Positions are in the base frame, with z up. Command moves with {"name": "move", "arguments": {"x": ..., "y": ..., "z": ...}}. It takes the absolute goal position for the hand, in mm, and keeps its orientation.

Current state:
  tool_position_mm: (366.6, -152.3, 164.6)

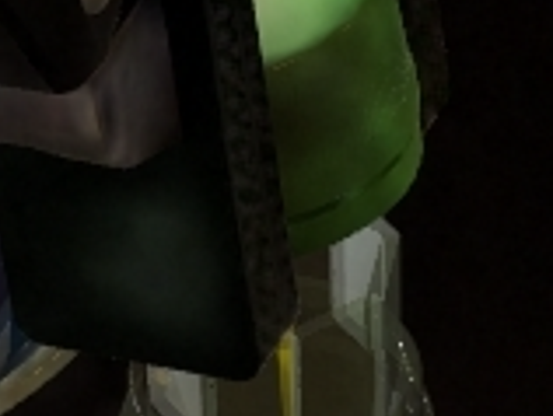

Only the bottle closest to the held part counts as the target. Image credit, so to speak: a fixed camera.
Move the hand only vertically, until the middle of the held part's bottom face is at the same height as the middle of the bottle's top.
{"name": "move", "arguments": {"x": 366.6, "y": -152.3, "z": 156.1}}
